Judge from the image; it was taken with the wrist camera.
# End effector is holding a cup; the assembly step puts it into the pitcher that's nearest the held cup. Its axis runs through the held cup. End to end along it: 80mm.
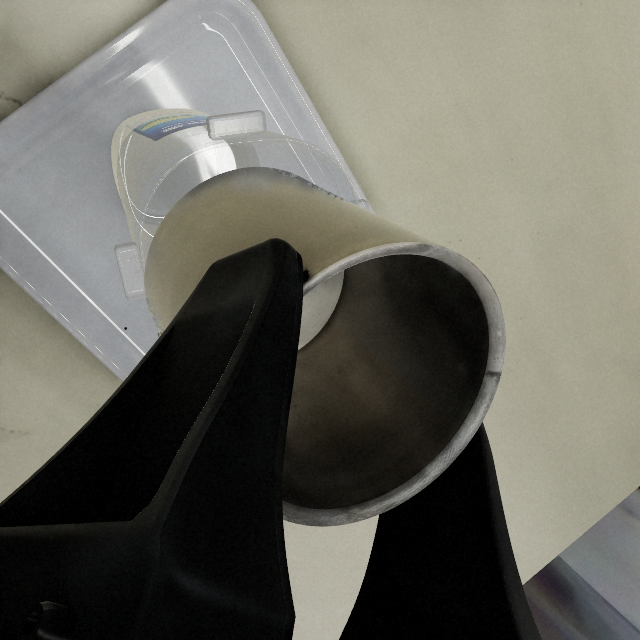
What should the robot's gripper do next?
Swing the cup's tail end 4° to the left, pivoting on its leading end. Shift the cup 5.2 mm to the right and 4.2 mm toward the top of the picture. Then slide it straight in.
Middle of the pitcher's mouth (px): [261, 254]
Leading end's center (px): [252, 274]
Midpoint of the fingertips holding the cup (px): [366, 354]
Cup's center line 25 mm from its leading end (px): [282, 302]
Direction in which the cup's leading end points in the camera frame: [-0.44, -0.40, 0.80]
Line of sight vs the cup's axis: 29°
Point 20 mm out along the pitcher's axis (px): [280, 273]
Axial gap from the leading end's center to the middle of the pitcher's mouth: 6.4 mm
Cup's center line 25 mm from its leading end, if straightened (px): [277, 301]
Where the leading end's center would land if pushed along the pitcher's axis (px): [246, 268]
